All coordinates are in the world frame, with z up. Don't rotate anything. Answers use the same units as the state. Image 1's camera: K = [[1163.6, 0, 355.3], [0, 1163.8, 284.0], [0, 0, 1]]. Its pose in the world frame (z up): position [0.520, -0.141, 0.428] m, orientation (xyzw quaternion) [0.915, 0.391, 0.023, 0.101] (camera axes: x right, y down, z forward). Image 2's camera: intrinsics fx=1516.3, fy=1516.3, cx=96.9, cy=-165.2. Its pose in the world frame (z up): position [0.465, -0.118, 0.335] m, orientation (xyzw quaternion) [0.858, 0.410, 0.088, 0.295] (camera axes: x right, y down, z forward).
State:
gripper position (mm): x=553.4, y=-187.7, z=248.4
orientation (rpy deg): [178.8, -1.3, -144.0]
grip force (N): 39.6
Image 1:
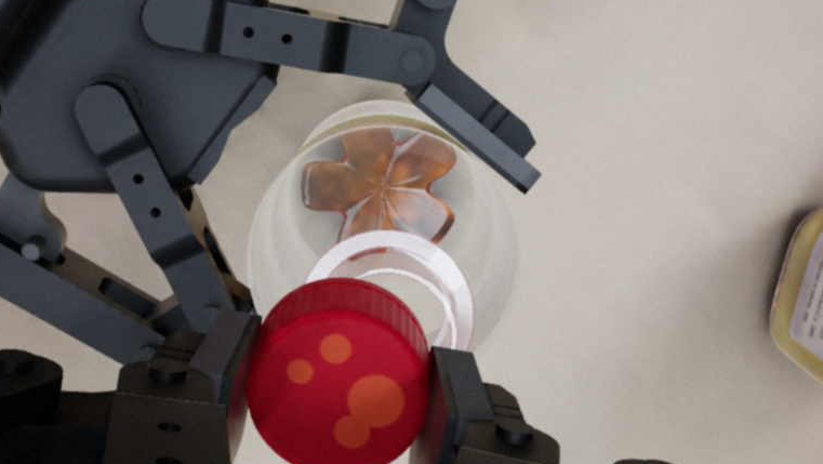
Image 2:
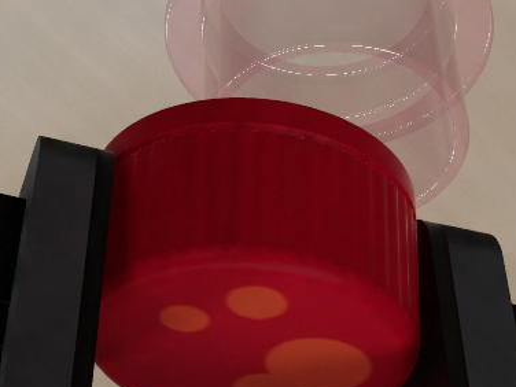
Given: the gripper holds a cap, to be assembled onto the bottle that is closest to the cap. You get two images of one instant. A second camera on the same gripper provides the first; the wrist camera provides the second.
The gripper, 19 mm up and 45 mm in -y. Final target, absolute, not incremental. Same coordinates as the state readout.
x=553.4, y=-232.7, z=267.4

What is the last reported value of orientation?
[178.8, -1.3, -144.0]

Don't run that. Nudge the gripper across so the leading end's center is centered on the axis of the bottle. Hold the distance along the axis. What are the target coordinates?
x=556.7, y=-180.6, z=248.4
